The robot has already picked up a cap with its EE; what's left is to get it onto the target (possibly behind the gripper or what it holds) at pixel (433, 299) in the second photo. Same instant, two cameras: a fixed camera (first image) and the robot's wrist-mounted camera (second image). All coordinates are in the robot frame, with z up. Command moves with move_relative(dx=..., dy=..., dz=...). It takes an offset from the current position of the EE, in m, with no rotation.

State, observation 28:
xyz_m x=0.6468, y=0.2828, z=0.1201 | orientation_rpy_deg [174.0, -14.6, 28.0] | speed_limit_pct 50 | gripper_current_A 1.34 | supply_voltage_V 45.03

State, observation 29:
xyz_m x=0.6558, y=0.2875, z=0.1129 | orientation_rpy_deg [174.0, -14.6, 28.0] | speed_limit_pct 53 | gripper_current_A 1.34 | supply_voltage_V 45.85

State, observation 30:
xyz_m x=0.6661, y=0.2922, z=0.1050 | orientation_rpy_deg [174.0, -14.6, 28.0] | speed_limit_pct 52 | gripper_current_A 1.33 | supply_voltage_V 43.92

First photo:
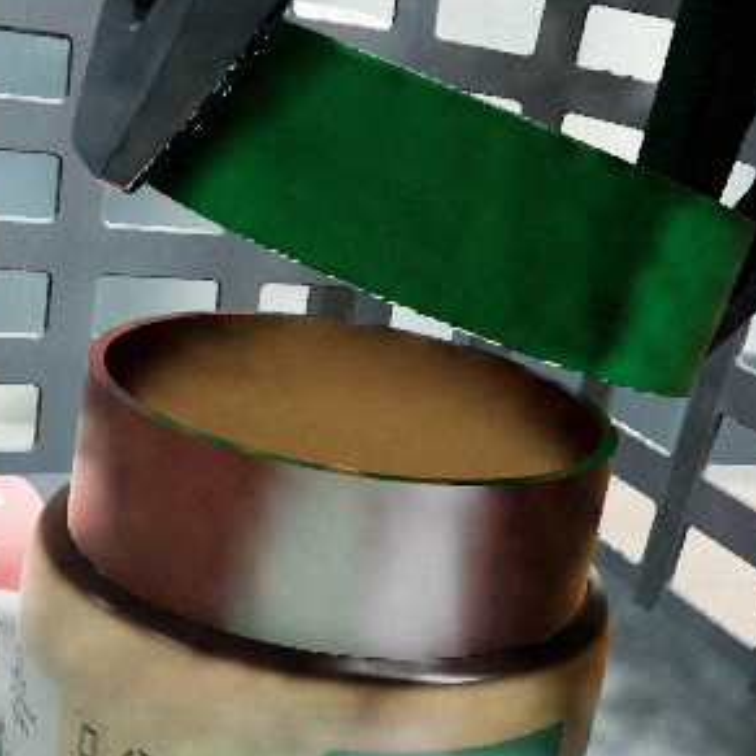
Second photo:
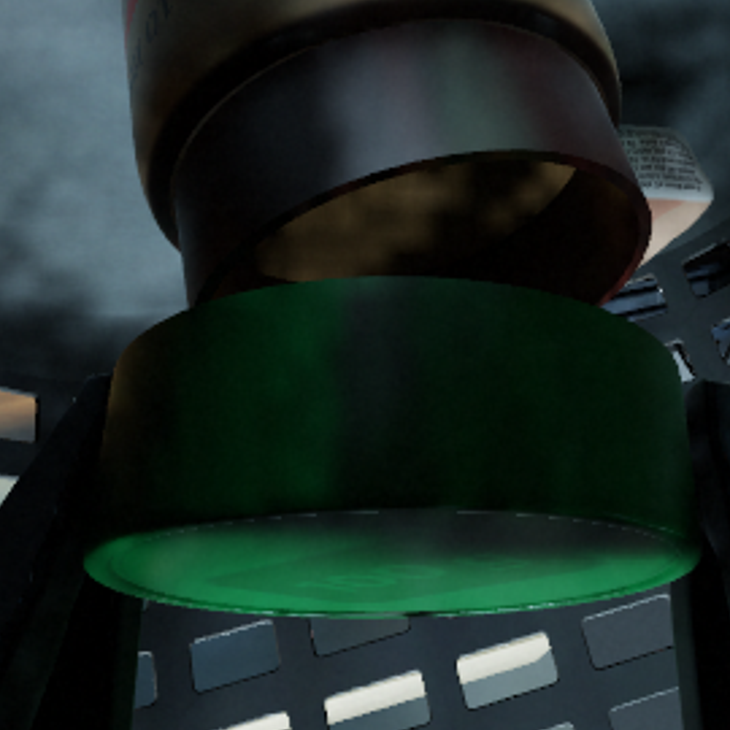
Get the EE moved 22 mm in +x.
move_relative(dx=0.0220, dy=0.0000, dz=0.0000)
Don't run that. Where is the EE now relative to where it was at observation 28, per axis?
x=0.0193, y=0.0094, z=-0.0151
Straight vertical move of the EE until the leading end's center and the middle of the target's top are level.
move_relative(dx=0.0000, dy=0.0000, dz=-0.0118)
